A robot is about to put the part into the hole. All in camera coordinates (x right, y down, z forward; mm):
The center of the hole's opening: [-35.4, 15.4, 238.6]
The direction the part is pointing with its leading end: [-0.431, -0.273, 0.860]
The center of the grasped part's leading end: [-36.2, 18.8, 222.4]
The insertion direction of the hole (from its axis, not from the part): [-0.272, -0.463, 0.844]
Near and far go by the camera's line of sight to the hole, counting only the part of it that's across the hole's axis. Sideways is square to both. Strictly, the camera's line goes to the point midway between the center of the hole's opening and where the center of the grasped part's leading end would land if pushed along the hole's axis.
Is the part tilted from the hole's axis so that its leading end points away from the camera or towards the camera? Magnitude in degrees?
away, 9 deg
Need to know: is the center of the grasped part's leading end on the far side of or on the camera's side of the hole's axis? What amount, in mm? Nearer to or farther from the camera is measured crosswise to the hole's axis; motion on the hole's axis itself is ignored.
camera's side, 5 mm
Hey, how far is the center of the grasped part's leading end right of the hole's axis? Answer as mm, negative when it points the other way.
-4
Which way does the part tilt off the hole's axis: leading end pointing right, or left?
left
